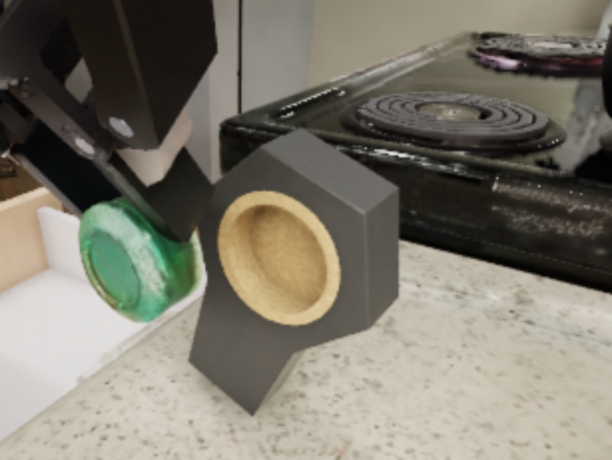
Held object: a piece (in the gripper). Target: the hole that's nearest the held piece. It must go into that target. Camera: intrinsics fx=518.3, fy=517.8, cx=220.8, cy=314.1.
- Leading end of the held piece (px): [161, 245]
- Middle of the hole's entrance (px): [274, 261]
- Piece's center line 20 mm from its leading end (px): [116, 268]
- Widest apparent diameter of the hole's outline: 118 px
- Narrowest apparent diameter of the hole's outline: 89 px
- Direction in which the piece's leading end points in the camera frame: [0.63, -0.45, 0.64]
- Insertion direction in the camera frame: [0.61, -0.46, 0.64]
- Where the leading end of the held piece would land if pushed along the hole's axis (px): [210, 219]
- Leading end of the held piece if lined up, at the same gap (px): [229, 293]

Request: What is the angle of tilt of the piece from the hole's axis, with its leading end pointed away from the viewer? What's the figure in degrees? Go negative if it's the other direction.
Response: -1

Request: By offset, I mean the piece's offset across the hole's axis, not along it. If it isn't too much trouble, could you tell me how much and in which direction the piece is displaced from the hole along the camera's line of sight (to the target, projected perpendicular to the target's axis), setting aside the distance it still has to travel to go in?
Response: 16.5 mm away from the camera

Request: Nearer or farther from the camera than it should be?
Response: farther
